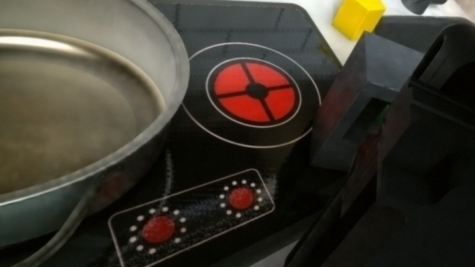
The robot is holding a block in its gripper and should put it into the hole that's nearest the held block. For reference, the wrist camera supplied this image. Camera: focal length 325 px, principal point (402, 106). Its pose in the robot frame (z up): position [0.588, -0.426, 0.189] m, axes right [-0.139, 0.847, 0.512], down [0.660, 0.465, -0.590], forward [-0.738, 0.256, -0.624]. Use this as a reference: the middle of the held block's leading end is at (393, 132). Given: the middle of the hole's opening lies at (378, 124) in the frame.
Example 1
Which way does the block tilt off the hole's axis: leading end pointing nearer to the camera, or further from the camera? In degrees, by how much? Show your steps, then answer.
If it were straight, the block would be seen about 55° from end-on
It's seen about 54° from end-on
Its rear end leans 55 - 54 = 1° nearer to the camera, so its leading end points further from the camera
=> 1° further
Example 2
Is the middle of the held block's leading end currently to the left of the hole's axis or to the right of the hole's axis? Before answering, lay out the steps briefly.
Leading end at (393, 132), hole at (378, 124)
Gap along the axis ≈ 6.8 mm
Pushed straight in, it lands at (392, 122)
Its miss has a component of 14.1 px to the right
Scale that way ≈ 1.76 px/mm
Offset = 14.1 / 1.76 = 8.0 mm
=> right
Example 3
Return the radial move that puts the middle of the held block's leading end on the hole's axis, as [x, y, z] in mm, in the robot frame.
[1.8, -6.0, -5.0]
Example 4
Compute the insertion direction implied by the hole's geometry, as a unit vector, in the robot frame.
[-0.96, -0.29, 0.00]
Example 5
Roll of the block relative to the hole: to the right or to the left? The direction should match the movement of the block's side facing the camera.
left
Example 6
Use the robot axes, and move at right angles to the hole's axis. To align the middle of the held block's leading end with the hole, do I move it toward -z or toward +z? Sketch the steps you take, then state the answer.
Move to the right ≈ -8.0 mm, along [-0.24, 0.81, 0.53]
Move further from the camera ≈ 0.9 mm, along [-0.15, 0.51, -0.85]
z: -8.0 × 0.53 + 0.9 × -0.85 = -5.0 mm
=> -z
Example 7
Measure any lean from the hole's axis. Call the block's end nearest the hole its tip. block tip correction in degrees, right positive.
-11
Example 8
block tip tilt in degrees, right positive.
11
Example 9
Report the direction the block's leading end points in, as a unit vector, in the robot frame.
[-0.99, -0.11, 0.08]
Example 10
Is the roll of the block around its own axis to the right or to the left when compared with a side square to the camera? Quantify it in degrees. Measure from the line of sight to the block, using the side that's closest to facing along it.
22° right
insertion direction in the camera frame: [-0.11, -0.77, 0.63]
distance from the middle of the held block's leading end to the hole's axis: 8.1 mm
